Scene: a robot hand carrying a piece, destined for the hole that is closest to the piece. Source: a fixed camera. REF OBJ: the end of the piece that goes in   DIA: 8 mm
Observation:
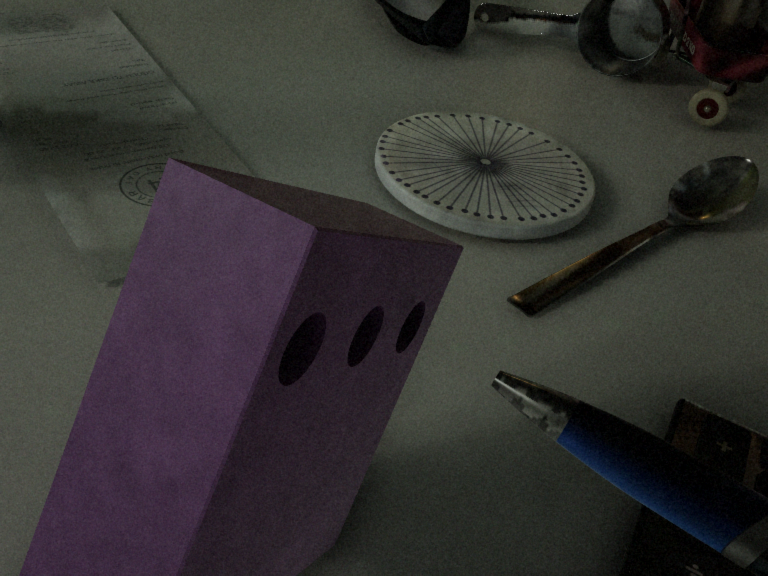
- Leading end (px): (496, 378)
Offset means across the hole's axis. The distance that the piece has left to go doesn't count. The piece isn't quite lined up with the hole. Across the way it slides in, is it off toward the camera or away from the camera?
toward
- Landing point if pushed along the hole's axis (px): (368, 314)
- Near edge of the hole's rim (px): (356, 331)
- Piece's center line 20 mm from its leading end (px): (596, 438)
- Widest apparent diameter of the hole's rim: 68 px
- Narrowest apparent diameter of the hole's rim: 21 px
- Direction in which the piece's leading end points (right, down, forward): [-0.83, -0.49, 0.26]
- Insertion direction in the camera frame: [-0.85, -0.42, 0.32]
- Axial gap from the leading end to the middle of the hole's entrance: 27.0 mm
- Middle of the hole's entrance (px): (366, 336)
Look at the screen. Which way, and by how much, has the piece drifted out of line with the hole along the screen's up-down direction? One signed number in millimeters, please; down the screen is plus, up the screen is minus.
-4.1 mm
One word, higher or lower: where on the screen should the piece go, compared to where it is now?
lower
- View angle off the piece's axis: 85°
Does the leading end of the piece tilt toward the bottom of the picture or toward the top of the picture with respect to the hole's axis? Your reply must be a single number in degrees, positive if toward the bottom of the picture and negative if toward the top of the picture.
-4
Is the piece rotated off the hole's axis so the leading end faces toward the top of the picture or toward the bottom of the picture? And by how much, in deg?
4° up
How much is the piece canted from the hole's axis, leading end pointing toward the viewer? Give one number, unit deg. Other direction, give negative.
4
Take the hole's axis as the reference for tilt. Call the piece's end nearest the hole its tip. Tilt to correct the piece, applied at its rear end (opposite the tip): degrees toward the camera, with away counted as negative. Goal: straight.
4°
